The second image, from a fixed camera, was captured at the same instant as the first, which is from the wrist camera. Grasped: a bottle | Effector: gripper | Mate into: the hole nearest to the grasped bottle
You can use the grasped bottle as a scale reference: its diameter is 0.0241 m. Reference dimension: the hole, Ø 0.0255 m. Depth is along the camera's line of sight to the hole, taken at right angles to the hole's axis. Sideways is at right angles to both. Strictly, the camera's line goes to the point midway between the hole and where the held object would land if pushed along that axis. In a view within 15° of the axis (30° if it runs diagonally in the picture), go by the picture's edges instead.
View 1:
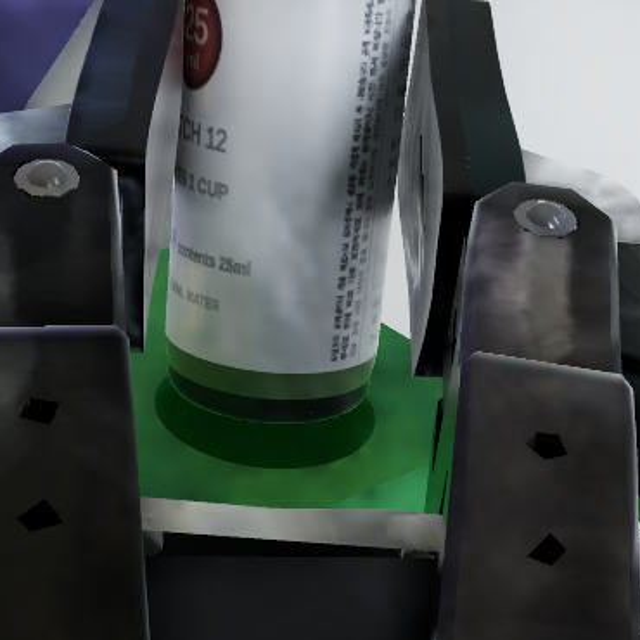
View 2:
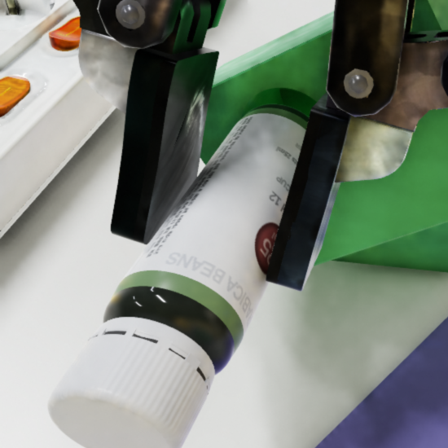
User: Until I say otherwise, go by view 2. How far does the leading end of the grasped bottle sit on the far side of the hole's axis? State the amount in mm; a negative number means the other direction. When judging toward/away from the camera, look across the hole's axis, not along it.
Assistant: 0.5

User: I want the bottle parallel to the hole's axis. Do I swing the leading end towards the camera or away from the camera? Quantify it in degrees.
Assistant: away, 8°
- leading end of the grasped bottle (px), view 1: (267, 392)
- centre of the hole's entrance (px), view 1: (265, 407)
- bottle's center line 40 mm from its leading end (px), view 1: (297, 40)
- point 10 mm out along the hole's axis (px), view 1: (274, 331)
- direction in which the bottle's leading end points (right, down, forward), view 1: [-0.09, 0.93, 0.35]
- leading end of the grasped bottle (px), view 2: (285, 138)
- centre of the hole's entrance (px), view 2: (287, 133)
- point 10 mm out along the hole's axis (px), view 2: (274, 151)
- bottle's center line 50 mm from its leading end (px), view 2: (197, 287)
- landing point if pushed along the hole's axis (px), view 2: (287, 135)
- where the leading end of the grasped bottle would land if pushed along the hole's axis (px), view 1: (265, 404)

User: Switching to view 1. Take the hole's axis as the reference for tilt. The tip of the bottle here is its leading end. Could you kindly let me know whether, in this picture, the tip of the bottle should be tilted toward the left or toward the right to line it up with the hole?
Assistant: The tip should be tilted toward the left.
